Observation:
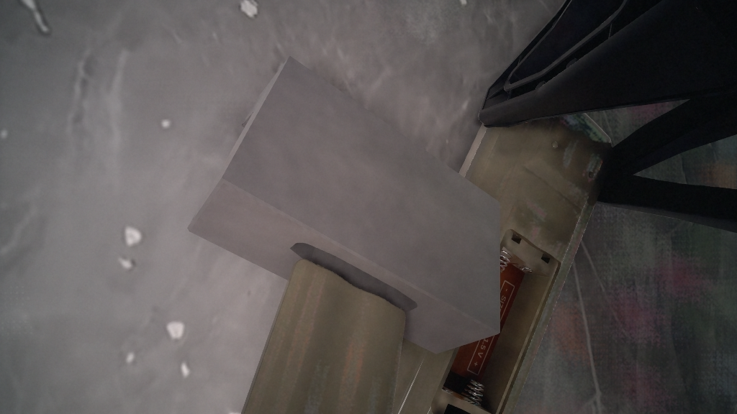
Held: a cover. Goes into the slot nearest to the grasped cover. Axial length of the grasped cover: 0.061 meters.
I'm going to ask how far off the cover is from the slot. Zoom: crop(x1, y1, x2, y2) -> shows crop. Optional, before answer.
crop(250, 154, 510, 414)
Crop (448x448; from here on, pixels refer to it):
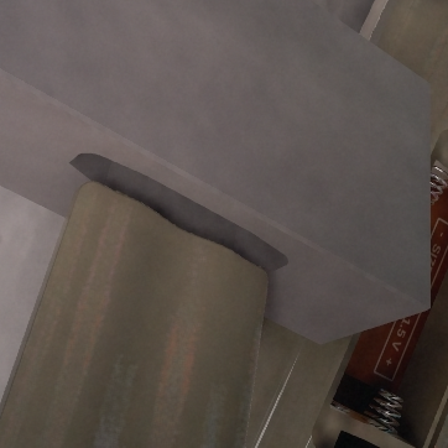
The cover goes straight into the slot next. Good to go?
Yes. It's lined up and straight, so push it straight in.
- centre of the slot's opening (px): [184, 215]
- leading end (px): [181, 219]
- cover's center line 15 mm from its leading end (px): [149, 352]
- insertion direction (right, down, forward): [0.19, -0.75, 0.63]
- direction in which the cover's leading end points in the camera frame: [0.18, -0.75, 0.64]
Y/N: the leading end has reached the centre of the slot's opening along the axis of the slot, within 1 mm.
yes
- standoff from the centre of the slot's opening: 0.5 mm
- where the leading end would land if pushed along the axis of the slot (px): [181, 215]
